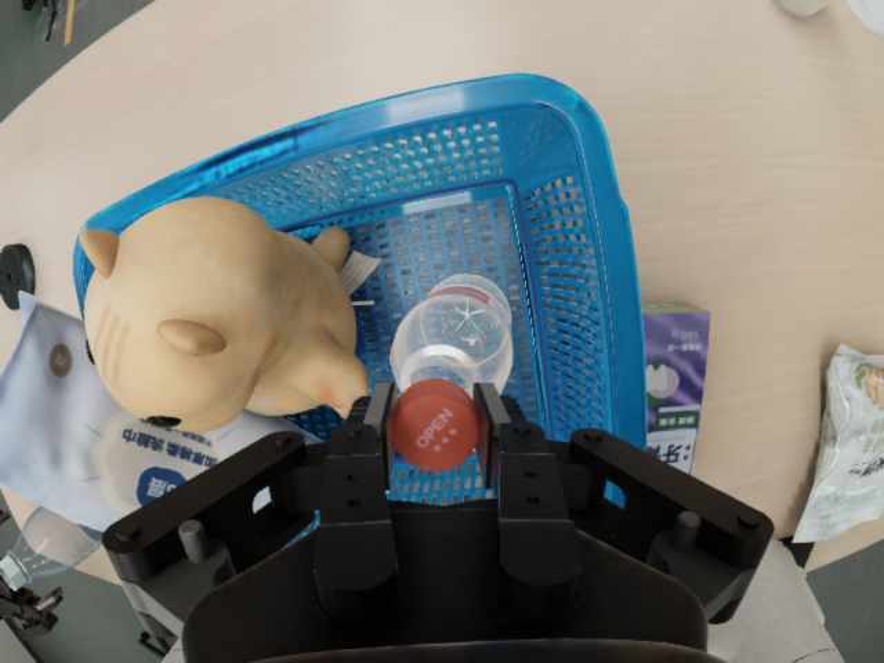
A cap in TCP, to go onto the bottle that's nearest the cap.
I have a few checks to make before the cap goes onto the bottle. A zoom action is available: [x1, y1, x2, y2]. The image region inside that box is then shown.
[360, 280, 550, 470]
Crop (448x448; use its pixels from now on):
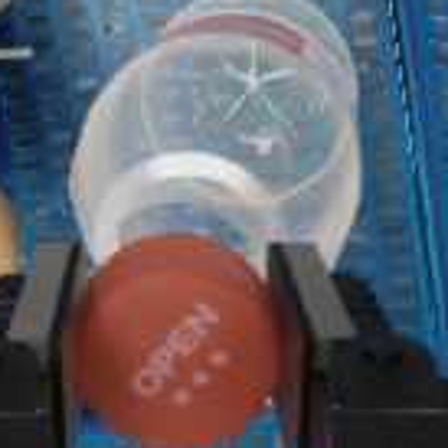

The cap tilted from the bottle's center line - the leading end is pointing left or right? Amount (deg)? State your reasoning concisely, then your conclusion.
Leading end at (176, 323)
10 mm back along its center line: (177, 351)
If it were straight, that would be at (166, 352)
The difference has a component of 10.3 px right
At about 7.15 px/mm, that's 10.3 / 7.15 = 1.4 mm
Its back end leans asin(1.4 / 10) = 8° that way, so its leading end points left
=> 8° left

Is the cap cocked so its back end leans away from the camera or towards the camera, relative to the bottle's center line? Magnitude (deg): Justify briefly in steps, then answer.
Leading end at (176, 323)
10 mm back along its center line: (177, 351)
If it were straight, that would be at (166, 352)
The difference has a component of 4.9 px towards the camera
At about 6.32 px/mm, that's 4.9 / 6.32 = 0.8 mm
Its back end leans asin(0.8 / 10) = 5° that way, so its leading end points away from the camera
=> 5° towards

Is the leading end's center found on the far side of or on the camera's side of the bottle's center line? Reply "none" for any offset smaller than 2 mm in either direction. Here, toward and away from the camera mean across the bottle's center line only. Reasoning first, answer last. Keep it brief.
Leading end at (176, 323), bottle at (190, 247)
Gap along the axis ≈ 18.2 mm
Pushed straight on, it lands at (192, 279)
Its miss has a component of 28.5 px away from the camera
Scale that way ≈ 5.63 px/mm
Offset = 28.5 / 5.63 = 5.1 mm
=> far side
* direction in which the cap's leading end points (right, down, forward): [-0.03, -0.20, 0.98]
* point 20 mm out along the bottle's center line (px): (171, 294)
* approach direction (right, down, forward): [0.13, -0.23, 0.97]
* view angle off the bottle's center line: 21°
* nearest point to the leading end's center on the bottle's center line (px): (173, 289)
